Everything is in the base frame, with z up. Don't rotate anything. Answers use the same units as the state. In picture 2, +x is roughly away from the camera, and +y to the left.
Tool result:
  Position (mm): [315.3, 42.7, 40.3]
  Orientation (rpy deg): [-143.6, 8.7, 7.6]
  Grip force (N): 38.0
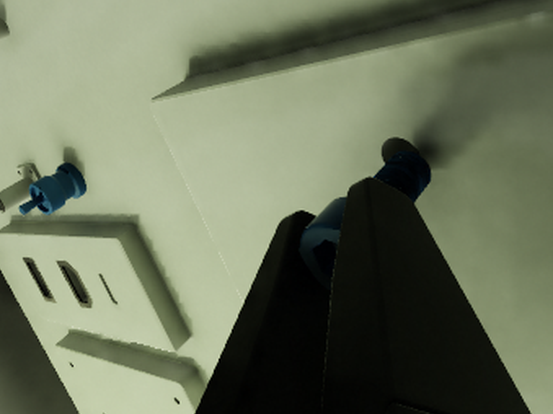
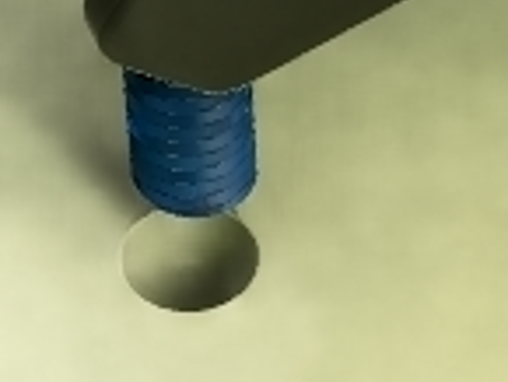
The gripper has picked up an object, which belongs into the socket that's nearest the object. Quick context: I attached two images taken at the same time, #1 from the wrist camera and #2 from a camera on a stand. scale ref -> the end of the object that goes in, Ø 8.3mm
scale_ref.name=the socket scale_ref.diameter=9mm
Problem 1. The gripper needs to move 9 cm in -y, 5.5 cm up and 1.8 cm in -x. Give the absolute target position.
[297.3, -47.3, 95.3]
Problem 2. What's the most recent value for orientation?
[-143.6, 8.7, 7.6]
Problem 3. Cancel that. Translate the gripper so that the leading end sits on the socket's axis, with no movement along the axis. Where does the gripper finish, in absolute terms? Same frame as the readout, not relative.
[311.4, 43.8, 40.3]
